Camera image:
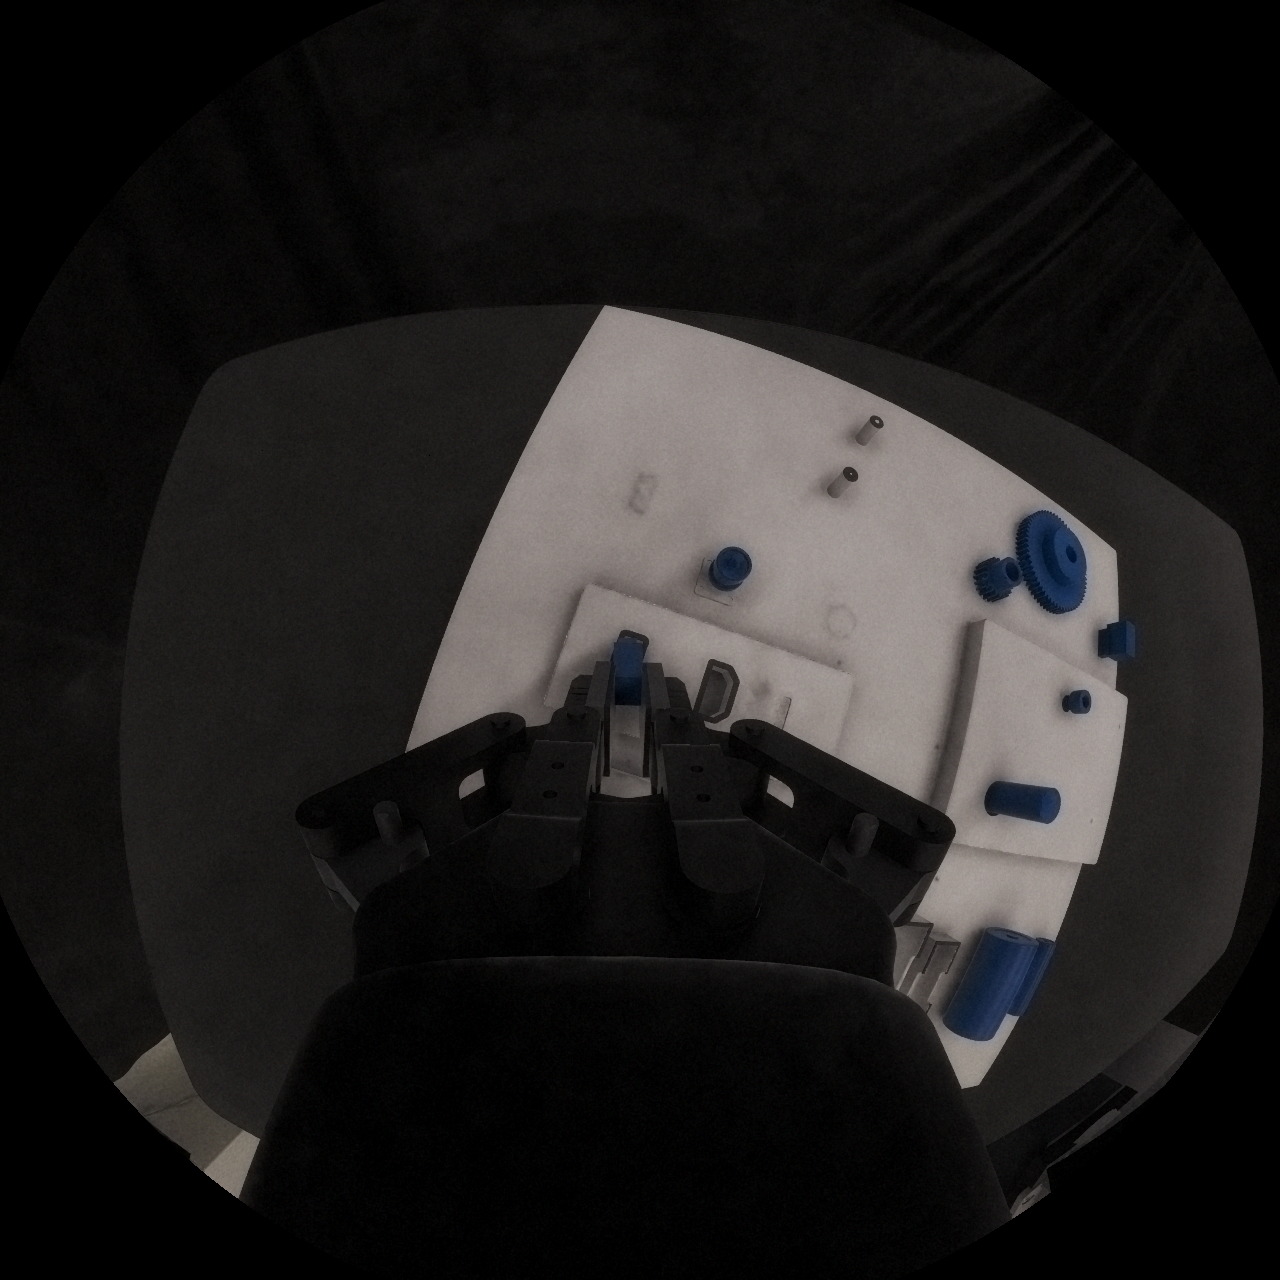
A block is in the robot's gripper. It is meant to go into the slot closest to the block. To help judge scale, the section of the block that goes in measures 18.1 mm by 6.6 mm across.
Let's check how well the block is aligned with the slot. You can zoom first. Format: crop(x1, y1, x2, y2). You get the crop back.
crop(560, 590, 680, 710)
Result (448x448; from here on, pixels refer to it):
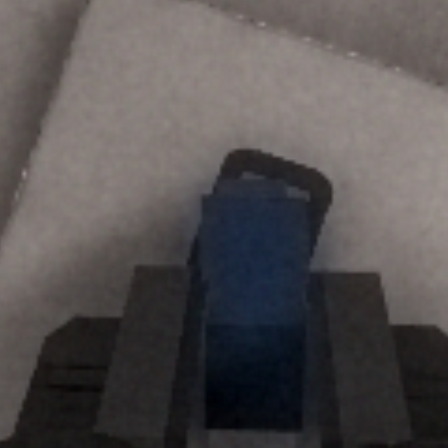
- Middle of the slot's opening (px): [246, 269]
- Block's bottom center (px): [250, 265]
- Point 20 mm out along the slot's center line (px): [250, 245]

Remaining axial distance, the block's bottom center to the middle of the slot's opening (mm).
Can't tell exactly when looking along the axis: about 0 to 15 mm. A side view would help.
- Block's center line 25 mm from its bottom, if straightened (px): [255, 231]
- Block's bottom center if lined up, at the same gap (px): [247, 262]
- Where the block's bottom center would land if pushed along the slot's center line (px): [249, 271]

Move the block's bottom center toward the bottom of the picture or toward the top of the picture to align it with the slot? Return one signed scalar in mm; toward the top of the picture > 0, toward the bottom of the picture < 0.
0.2

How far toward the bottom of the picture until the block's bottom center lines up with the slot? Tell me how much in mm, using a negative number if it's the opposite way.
-0.2

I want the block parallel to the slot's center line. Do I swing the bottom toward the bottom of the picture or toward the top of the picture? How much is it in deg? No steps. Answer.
Down, 27°

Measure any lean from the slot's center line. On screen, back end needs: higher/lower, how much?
Higher, 27°

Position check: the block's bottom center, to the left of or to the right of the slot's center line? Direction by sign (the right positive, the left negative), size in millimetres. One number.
0.3

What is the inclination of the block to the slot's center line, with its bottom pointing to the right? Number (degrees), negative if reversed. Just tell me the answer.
0

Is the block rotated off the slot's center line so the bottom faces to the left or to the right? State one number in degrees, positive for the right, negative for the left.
0

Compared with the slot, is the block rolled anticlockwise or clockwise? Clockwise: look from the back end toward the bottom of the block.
Anticlockwise

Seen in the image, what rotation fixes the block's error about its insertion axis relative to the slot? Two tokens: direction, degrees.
clockwise 18
